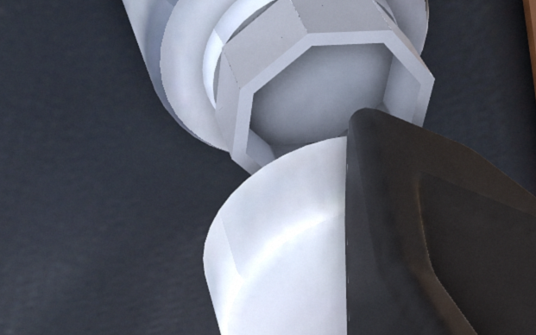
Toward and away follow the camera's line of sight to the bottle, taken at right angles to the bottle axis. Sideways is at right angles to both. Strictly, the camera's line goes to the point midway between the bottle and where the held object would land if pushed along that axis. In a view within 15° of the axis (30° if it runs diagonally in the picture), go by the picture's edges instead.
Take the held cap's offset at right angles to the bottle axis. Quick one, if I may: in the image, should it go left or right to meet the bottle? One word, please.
right
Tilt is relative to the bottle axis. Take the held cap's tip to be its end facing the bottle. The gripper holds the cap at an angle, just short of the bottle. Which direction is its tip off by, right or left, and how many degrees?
Right, 2 degrees
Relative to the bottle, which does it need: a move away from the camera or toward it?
toward
